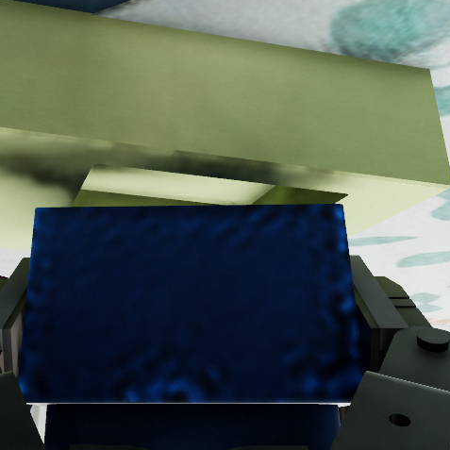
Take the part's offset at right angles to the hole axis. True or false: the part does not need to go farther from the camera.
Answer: False
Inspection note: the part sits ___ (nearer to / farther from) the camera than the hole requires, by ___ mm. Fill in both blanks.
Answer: Nearer to, 16.5 mm
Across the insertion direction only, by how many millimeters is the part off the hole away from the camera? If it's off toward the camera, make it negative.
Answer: -16.5 mm
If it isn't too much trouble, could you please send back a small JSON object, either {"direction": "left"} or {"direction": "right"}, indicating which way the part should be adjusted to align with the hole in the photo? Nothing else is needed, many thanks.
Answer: {"direction": "left"}
